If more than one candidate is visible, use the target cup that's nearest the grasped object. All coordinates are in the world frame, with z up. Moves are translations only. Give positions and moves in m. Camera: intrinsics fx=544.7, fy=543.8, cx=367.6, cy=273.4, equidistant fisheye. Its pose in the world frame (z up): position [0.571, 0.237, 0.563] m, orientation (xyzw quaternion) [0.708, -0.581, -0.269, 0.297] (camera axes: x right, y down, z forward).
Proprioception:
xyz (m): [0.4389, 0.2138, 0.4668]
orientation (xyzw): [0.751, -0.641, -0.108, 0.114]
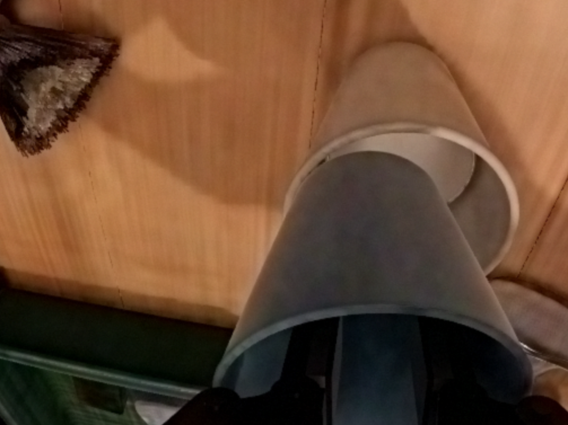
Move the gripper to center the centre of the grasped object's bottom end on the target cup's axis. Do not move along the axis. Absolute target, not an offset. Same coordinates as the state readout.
[0.4252, 0.1988, 0.4668]
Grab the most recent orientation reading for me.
[0.751, -0.641, -0.108, 0.114]
